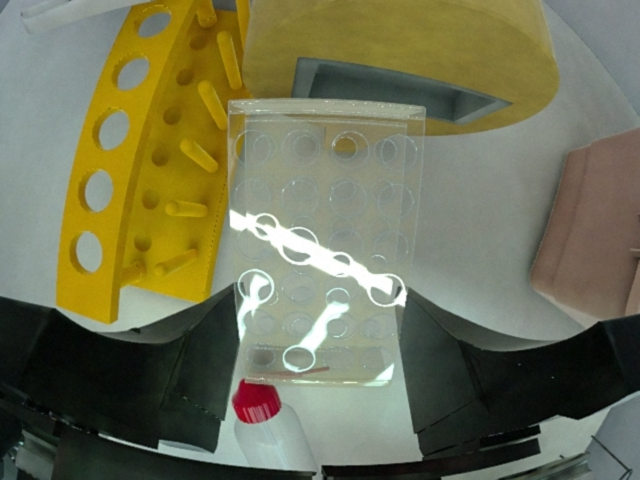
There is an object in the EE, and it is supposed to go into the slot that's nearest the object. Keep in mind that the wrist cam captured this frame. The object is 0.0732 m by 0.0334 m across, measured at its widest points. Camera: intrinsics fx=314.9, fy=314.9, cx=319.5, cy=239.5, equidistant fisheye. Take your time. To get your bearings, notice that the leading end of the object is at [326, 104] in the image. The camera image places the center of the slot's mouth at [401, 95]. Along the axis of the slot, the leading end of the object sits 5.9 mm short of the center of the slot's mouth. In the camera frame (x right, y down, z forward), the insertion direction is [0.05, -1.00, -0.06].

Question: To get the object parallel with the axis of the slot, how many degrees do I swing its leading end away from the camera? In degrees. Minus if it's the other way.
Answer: 14
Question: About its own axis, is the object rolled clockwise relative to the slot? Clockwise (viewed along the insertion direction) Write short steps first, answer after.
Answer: Across its leading end, its midline runs from [239, 104] to [413, 110]
Matched to the slot, that would run from [236, 103] to [409, 111]
So it's rolled about 9° anticlockwise
Answer: no
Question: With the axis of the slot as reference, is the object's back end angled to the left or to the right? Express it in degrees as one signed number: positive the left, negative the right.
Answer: 1
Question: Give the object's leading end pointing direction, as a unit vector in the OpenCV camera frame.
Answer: [0.03, -0.95, -0.31]
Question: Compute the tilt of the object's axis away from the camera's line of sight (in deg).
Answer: 83°
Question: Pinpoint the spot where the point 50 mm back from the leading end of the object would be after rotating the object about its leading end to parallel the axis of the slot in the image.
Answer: [320, 225]
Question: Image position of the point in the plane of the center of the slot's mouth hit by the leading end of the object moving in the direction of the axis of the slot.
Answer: [327, 91]
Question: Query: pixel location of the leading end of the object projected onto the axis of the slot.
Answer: [401, 108]
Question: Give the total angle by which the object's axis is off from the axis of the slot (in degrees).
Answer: 14°
